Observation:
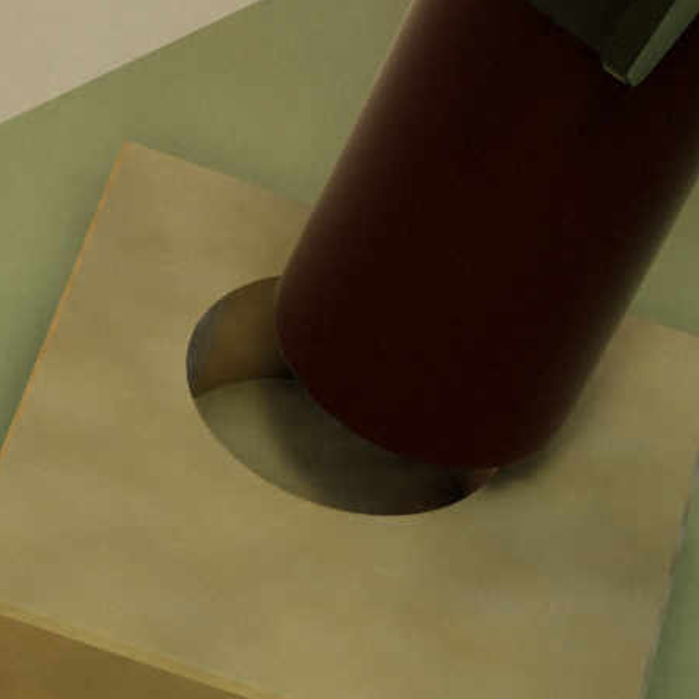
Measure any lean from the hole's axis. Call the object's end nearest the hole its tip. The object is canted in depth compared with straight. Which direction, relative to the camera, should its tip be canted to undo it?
Away from the camera
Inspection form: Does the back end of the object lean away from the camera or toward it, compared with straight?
The back end leans 2° away from the camera.
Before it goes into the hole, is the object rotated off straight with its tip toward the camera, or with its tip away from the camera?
It's rotated with its tip toward the camera.
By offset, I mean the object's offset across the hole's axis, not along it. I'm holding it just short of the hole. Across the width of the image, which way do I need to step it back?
To the left.
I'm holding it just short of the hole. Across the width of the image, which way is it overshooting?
To the right.
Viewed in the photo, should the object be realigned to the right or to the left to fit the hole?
Left
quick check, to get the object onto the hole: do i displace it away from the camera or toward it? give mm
toward the camera, 2 mm
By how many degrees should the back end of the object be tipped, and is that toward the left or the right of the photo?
5°, toward the left.
